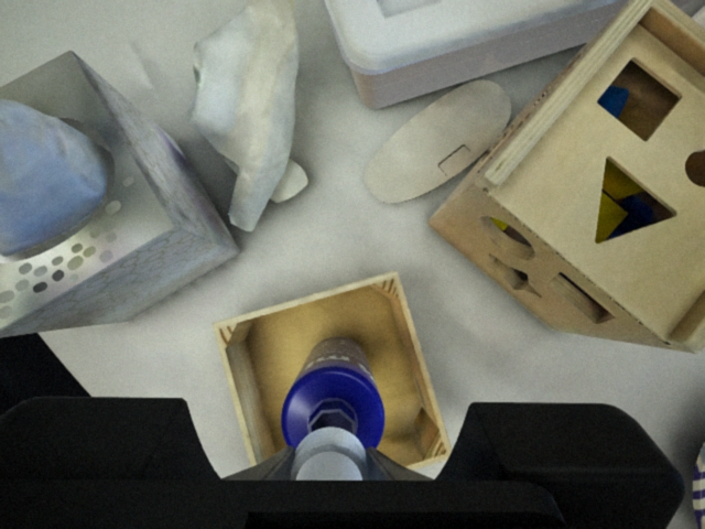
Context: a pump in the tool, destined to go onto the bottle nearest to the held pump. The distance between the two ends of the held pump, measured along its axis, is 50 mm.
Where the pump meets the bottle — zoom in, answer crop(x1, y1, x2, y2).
crop(270, 389, 410, 529)
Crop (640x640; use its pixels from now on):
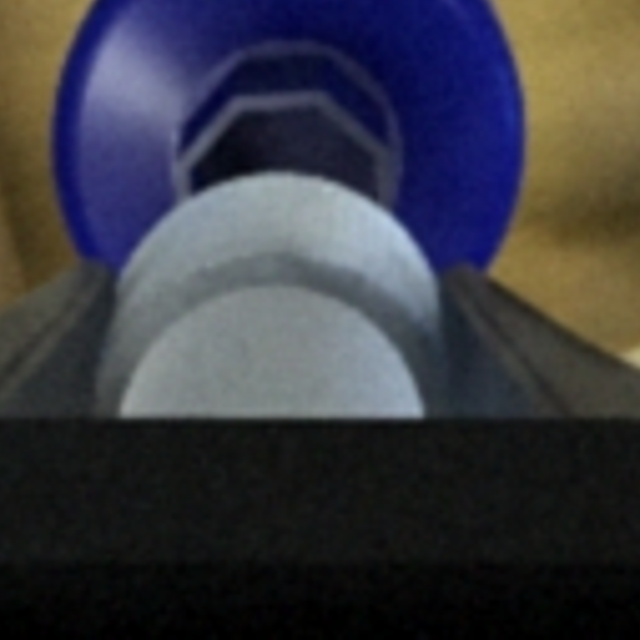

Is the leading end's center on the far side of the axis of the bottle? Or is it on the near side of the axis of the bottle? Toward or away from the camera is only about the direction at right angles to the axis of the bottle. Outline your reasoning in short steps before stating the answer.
Leading end at x=276, y=350, bottle at x=284, y=204
Gap along the axis ≈ 28.0 mm
Pushed straight on, it lands at x=284, y=227
Its miss has a component of 22.9 px to the far side
Scale that way ≈ 10.79 px/mm
Offset = 22.9 / 10.79 = 2.1 mm
Answer: Far side

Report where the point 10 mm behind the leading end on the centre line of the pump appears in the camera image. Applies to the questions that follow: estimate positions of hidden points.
x=273, y=404

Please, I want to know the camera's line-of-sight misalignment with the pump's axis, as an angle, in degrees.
21 degrees

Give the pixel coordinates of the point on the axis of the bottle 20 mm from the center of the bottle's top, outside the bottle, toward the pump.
x=278, y=284

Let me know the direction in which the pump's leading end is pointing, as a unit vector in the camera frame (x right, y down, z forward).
[-0.03, 0.08, 1.00]

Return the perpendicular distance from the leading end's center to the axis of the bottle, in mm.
2.1 mm
